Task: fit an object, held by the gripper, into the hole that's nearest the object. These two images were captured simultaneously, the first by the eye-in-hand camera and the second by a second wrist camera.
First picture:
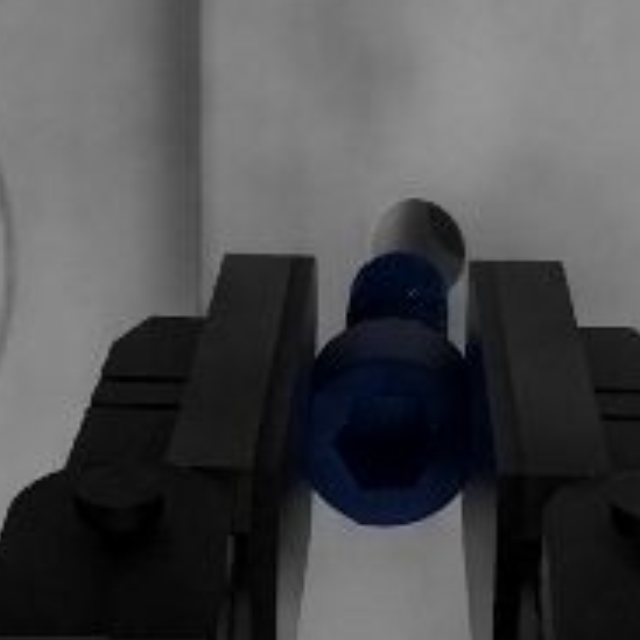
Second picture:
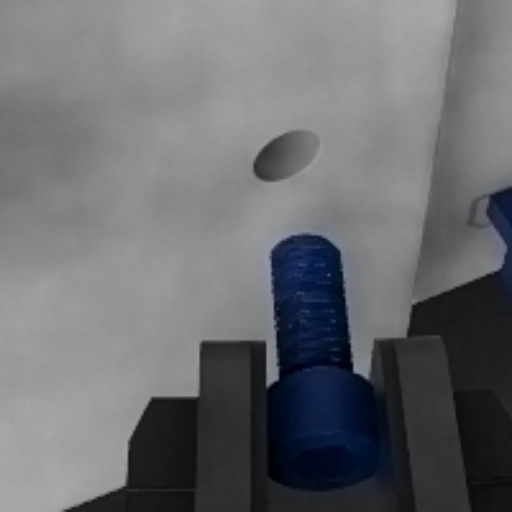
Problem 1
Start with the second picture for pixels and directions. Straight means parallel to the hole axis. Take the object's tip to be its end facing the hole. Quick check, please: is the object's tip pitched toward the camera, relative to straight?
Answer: No
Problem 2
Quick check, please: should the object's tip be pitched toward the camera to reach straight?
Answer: Yes
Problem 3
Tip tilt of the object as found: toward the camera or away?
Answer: As found, the tip is tilted 12° away from the camera.
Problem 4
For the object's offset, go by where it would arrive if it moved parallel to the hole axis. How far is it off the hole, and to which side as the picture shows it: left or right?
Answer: 4 mm to the left
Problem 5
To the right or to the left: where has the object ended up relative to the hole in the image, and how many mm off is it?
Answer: To the left, 4 mm
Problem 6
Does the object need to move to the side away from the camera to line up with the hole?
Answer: Yes
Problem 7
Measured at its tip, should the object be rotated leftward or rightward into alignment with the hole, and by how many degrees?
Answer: Leftward, 18°
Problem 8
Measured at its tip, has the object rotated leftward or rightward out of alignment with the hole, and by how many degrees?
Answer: Rightward, 18°
